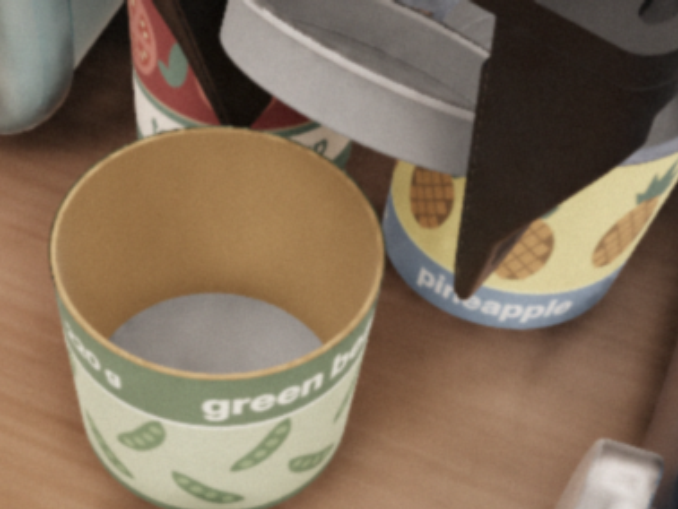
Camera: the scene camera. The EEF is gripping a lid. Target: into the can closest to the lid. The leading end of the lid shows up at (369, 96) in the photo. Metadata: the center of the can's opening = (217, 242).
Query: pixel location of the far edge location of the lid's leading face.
(352, 49)
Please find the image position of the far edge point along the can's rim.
(236, 130)
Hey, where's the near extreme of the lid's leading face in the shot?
(392, 158)
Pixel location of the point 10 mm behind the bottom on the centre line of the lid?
(395, 40)
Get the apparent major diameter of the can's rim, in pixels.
321
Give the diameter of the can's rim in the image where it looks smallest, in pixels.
242
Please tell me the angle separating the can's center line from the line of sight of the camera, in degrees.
44
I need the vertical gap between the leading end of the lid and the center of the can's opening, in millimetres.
14.9
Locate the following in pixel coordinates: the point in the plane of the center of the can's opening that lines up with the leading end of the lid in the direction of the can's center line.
(356, 162)
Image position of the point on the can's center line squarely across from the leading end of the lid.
(219, 178)
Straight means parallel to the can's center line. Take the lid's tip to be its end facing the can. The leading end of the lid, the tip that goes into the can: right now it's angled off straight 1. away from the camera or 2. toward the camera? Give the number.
2
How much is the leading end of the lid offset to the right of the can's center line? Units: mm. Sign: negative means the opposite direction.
+24.6
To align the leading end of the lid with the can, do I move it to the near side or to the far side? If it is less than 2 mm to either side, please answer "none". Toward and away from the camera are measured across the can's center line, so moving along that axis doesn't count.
Near side
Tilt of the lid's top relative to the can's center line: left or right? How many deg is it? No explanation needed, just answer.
16° right
